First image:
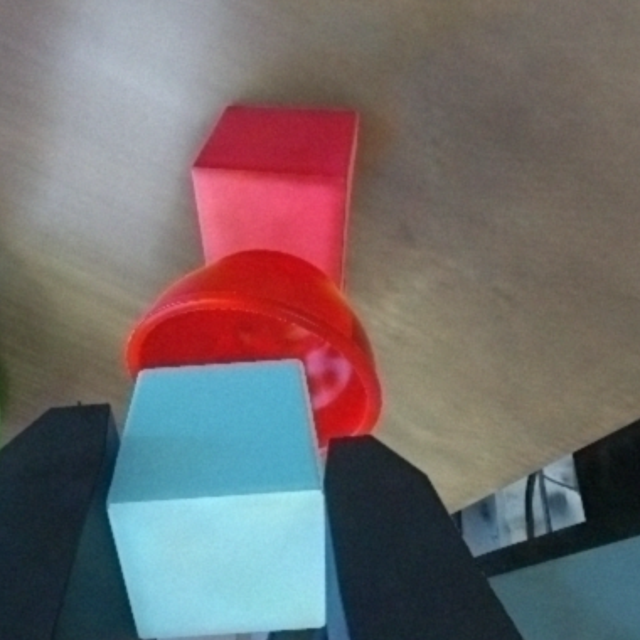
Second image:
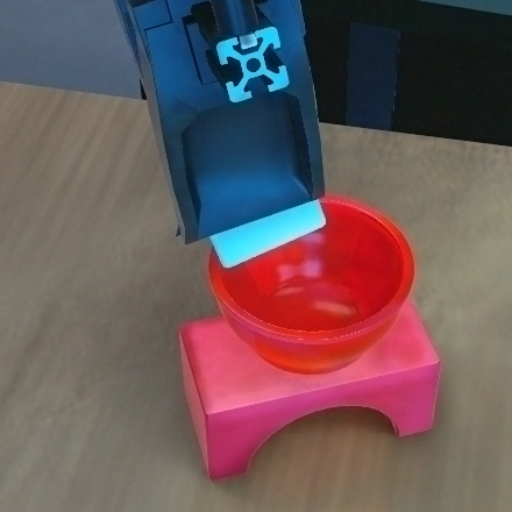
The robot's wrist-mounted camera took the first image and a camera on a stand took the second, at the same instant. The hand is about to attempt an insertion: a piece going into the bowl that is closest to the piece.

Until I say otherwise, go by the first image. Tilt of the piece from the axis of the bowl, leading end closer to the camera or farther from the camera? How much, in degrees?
Farther, 19°
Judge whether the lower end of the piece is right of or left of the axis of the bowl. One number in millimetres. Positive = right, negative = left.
-1.8
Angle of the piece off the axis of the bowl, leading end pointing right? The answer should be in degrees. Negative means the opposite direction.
-11
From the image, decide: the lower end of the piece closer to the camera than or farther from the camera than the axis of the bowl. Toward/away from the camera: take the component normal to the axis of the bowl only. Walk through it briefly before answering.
The first image: leading end at [227, 425], bowl at [248, 391]
The second image: leading end at [264, 224], bowl at [311, 261]
Let g be the gap along the axis, d the offset away from the first image's camera, and s the offset to the right in the first image
s ≈ -1.8 mm
In the first image it looks 5.6 mm out along the axis: 0.83 g + 0.55 d + 0.01 s = 5.6
In the second image it looks -10.6 mm across the axis (right is positive): 1.0 d - 0.07 s = -10.6
Solving: g = 13.9 mm, d = -10.7 mm
So: Closer
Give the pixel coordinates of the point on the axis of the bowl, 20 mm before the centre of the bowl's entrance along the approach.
[219, 498]
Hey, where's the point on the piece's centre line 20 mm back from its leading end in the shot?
[225, 547]
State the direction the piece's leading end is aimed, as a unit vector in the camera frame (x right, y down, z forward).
[-0.03, -0.42, 0.91]
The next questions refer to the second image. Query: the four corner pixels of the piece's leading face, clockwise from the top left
[203, 222], [300, 180], [328, 226], [225, 271]
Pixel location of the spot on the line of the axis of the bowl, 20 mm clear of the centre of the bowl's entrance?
[313, 196]
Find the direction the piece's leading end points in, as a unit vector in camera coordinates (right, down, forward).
[0.29, 0.77, 0.56]
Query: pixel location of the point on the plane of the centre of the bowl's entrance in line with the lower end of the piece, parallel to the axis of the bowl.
[265, 268]
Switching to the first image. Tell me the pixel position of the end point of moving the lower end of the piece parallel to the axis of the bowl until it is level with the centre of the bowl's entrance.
[248, 353]
